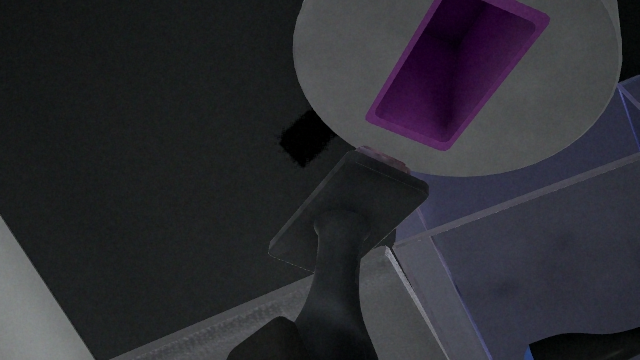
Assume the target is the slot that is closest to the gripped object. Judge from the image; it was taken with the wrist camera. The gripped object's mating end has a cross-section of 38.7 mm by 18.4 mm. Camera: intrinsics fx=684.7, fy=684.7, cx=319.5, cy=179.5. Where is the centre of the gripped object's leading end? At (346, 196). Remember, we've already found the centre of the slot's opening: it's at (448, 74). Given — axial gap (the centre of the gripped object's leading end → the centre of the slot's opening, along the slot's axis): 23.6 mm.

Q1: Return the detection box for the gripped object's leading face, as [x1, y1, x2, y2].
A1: [287, 140, 413, 243]
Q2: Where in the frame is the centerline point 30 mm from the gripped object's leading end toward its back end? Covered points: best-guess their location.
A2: (331, 318)
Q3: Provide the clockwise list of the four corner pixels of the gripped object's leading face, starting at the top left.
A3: (359, 140), (413, 164), (334, 243), (287, 224)
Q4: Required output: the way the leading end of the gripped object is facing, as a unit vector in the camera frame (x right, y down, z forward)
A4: [0.12, -0.75, 0.65]
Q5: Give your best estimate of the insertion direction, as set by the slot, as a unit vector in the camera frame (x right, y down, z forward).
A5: [0.20, -0.76, 0.62]
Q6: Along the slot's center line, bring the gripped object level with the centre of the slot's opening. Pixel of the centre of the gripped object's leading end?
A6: (363, 120)
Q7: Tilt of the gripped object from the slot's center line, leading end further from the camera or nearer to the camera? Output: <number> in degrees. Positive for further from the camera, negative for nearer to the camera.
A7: +2
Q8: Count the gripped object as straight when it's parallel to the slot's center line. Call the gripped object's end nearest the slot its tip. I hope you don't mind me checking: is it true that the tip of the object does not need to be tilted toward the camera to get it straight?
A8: No
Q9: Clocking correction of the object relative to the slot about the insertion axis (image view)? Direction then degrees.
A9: CCW 8 deg
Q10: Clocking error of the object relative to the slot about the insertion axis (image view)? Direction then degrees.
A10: CW 8 deg
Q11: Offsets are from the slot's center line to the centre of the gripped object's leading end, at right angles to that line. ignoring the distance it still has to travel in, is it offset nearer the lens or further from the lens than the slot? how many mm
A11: further from the lens, 18 mm
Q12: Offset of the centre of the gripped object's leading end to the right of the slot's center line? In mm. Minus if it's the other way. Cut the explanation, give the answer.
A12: -17
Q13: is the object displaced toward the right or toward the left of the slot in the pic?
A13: toward the left
